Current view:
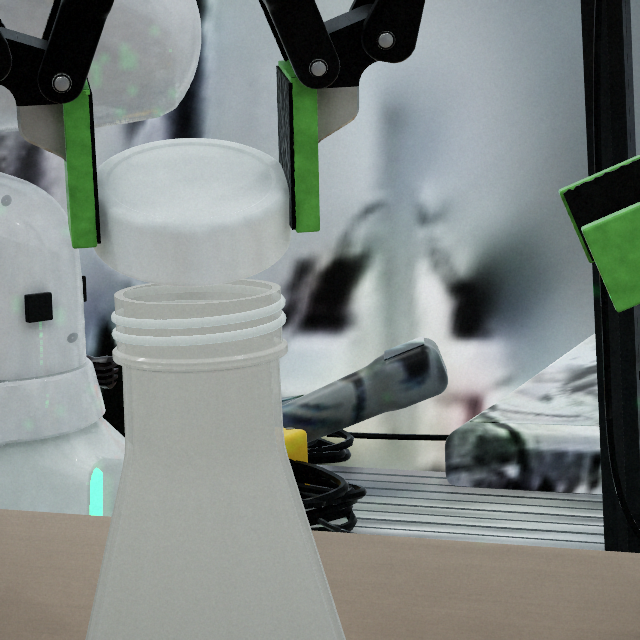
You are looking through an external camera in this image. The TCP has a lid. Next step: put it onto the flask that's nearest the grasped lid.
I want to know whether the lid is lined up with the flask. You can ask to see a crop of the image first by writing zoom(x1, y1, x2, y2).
zoom(30, 80, 310, 360)
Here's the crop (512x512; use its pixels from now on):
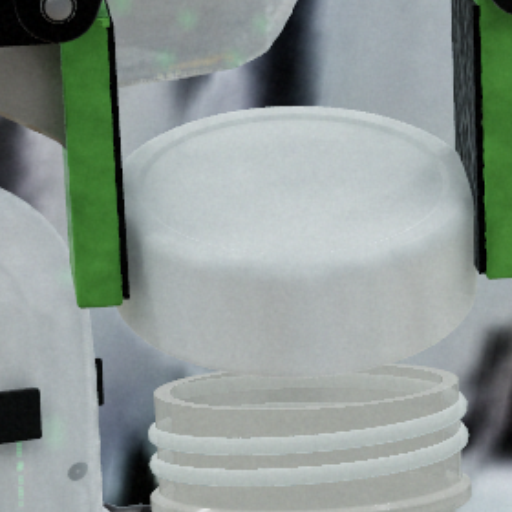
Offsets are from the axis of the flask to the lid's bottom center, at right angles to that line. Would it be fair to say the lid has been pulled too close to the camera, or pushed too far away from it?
pushed
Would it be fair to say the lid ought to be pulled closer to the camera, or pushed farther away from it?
pulled
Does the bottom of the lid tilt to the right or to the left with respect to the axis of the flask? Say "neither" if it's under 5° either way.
neither
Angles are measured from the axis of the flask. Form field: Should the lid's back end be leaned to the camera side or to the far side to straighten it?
The back end should be leaned 21° to the far side.
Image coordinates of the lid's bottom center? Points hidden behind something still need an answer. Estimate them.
[295, 291]
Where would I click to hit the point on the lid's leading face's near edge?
[298, 381]
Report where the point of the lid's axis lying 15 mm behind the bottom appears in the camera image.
[293, 202]
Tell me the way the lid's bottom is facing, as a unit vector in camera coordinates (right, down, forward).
[-0.01, 0.86, 0.51]
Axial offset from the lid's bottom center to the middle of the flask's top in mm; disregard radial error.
13 mm
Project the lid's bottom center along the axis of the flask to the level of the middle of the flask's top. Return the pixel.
[299, 380]
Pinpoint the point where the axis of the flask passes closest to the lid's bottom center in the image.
[299, 296]
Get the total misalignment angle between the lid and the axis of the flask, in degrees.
21°
